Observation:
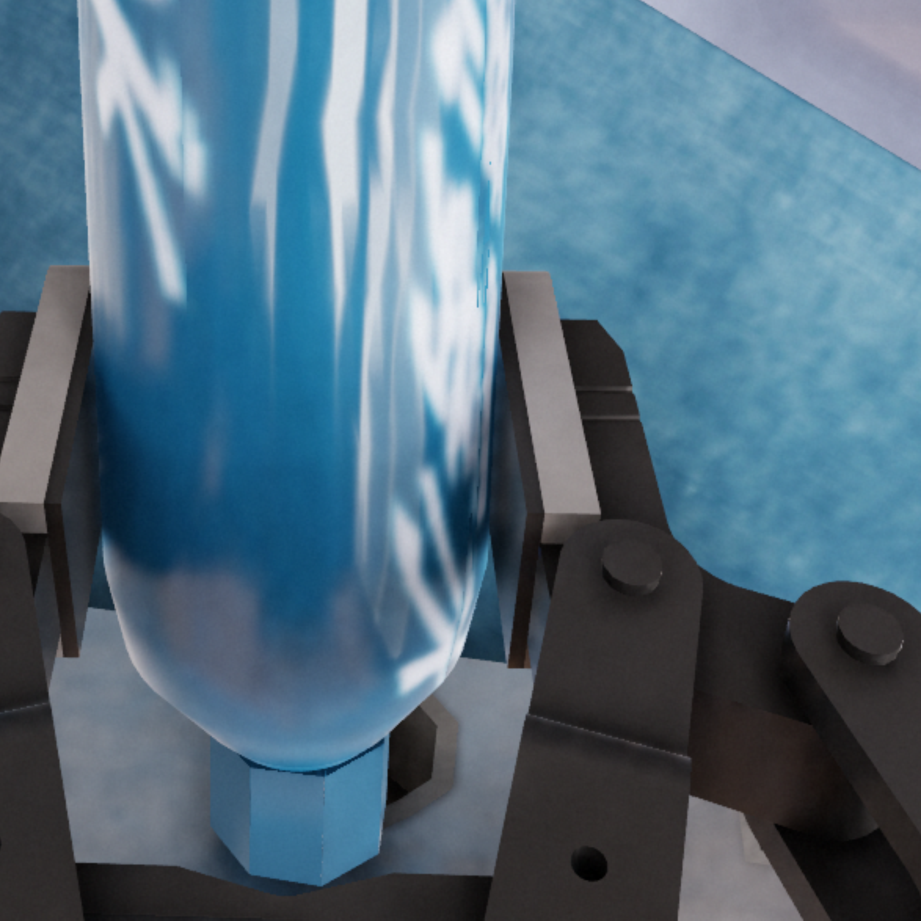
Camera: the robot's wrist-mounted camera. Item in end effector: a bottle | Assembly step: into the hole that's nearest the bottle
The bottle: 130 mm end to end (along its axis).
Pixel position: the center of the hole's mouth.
(350, 739)
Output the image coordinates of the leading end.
(299, 814)
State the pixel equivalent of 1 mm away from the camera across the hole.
5.9
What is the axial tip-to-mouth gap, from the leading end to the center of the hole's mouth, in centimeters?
0.3 cm
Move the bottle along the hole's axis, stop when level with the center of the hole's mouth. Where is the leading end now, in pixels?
(299, 835)
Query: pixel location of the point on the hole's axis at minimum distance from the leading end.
(351, 719)
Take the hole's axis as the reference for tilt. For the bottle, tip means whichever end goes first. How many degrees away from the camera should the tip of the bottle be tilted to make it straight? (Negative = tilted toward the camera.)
3°
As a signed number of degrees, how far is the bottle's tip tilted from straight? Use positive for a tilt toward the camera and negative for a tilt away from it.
+3°
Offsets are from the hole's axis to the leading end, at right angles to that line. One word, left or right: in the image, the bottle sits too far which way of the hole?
left
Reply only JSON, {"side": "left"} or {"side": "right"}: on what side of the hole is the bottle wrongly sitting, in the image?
{"side": "left"}
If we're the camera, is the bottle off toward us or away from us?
toward us
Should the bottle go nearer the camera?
No
